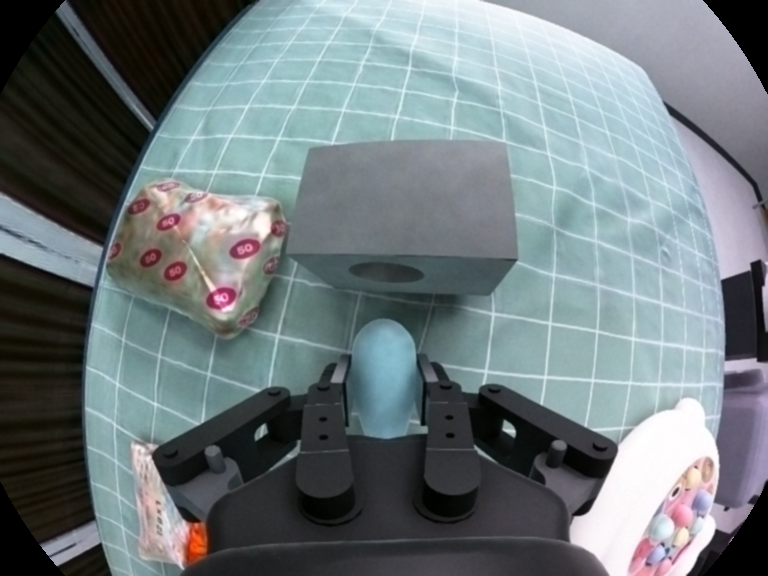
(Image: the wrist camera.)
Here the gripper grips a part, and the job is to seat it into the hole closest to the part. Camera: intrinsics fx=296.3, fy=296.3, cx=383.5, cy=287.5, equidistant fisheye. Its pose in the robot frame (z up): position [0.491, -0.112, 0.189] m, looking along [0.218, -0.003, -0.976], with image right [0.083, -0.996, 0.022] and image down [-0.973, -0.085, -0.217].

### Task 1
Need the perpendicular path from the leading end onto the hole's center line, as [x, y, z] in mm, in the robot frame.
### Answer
[0.0, 0.2, 5.2]

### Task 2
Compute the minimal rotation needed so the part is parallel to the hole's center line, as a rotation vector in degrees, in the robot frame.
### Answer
[0, 3, -6]

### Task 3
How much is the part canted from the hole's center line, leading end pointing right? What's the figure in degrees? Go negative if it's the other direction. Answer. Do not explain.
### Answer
-6

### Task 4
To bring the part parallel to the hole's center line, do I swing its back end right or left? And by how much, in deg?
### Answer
left, 6°

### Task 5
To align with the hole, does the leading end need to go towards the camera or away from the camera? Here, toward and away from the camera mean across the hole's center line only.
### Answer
towards

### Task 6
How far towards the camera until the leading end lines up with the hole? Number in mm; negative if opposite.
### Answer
+5.2

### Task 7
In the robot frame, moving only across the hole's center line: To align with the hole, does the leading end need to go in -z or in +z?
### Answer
+z

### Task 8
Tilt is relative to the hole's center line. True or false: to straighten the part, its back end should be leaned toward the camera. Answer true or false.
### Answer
true

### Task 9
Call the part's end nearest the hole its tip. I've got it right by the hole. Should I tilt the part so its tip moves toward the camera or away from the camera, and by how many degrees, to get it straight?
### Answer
Tip away from the camera, 3°
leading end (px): [383, 318]
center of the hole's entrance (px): [386, 273]
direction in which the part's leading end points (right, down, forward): [-0.02, -0.99, 0.17]
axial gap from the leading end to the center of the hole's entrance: 21.5 mm
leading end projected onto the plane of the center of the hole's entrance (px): [386, 276]
